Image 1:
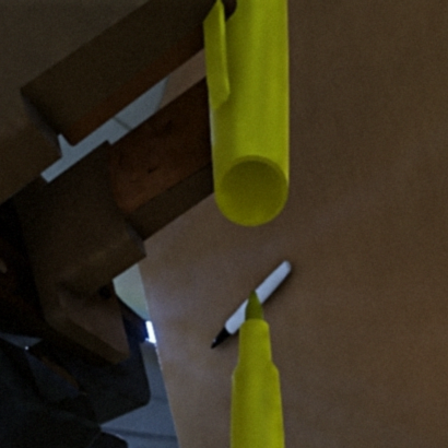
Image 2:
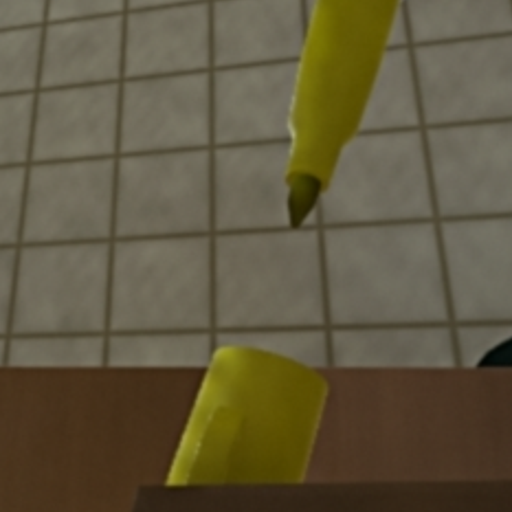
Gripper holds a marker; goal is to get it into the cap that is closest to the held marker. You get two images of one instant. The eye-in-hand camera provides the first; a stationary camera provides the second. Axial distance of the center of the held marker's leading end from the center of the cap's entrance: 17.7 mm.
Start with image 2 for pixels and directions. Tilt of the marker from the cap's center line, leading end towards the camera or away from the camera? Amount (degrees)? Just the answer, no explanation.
away, 2.1°
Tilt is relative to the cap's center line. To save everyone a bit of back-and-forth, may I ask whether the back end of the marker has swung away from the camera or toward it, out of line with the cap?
Toward
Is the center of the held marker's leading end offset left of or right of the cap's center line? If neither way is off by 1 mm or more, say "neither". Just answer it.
left
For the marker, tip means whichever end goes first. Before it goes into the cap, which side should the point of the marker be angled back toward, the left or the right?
It should be angled back toward the left.
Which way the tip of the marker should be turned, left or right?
It should be turned to the left.
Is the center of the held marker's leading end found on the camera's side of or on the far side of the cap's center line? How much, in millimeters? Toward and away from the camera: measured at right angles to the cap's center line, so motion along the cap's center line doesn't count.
camera's side, 2.1 mm
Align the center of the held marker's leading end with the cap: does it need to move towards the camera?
no
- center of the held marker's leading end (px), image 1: (253, 292)
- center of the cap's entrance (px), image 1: (251, 194)
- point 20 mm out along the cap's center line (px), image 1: (254, 316)
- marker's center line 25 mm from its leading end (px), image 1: (257, 437)
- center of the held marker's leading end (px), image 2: (294, 226)
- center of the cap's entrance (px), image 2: (269, 372)
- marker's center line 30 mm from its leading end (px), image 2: (351, 23)
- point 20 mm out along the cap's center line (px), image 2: (317, 224)
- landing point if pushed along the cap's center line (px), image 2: (250, 360)
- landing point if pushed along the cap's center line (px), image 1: (249, 176)
